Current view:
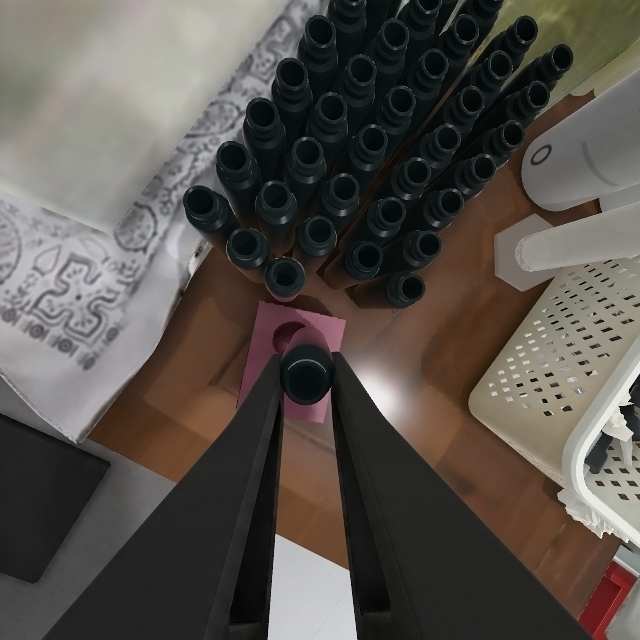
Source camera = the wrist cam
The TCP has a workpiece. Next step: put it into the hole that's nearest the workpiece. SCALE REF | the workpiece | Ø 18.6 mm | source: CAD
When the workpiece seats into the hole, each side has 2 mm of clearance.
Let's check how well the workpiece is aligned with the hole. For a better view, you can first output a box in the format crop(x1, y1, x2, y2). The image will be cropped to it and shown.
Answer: crop(230, 270, 370, 410)
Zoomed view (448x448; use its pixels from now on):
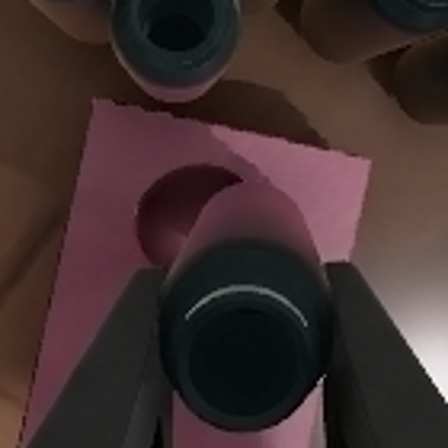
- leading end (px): (251, 237)
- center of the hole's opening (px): (200, 232)
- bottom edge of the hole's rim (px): (201, 299)
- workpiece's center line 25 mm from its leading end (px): (249, 269)
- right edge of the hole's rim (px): (268, 230)
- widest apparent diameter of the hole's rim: 138 px
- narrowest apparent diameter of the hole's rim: 135 px
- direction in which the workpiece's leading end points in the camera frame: [-0.04, -0.07, 1.00]
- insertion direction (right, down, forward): [-0.14, -0.04, 0.99]

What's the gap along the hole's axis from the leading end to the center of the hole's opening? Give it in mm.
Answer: Hard to tell from nearly end-on: probably 0 to 7 mm. A look from the side would help.
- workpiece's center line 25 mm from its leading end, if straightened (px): (269, 263)
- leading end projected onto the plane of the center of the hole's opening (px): (249, 235)
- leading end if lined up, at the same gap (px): (201, 234)

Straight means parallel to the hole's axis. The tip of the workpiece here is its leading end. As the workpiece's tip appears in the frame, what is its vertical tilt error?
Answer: Tip tilted up

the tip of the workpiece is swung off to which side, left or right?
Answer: right

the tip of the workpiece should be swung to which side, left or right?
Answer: left

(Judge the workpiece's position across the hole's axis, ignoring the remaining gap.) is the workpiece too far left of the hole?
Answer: no

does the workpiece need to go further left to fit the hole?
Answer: yes
